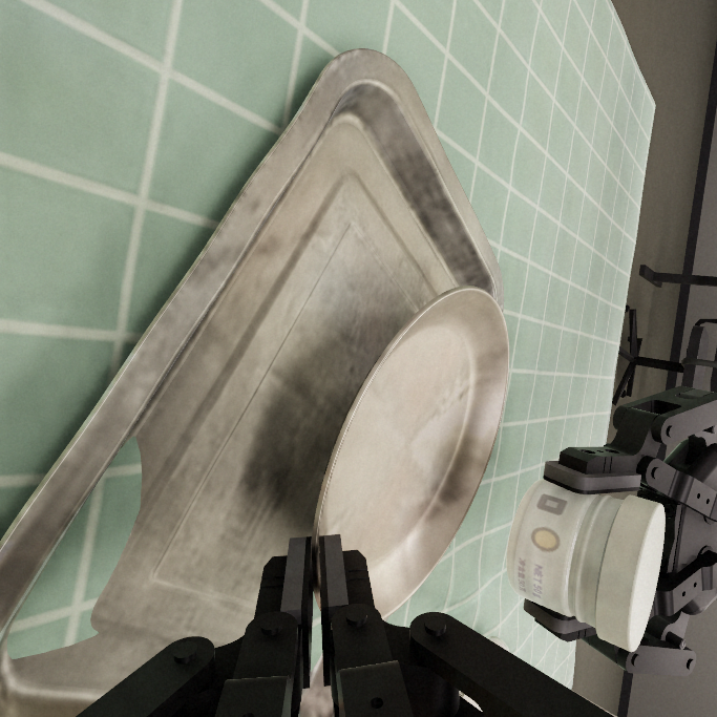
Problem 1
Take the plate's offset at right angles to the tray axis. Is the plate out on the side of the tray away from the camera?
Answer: Yes

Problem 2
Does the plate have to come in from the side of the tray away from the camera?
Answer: Yes

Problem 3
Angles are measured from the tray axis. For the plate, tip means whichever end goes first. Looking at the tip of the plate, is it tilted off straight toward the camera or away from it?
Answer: Toward

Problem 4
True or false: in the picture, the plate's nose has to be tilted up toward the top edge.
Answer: False

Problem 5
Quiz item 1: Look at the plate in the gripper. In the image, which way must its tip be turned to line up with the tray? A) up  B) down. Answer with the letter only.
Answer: B

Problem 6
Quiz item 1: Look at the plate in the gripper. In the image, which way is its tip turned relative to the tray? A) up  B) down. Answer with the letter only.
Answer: A
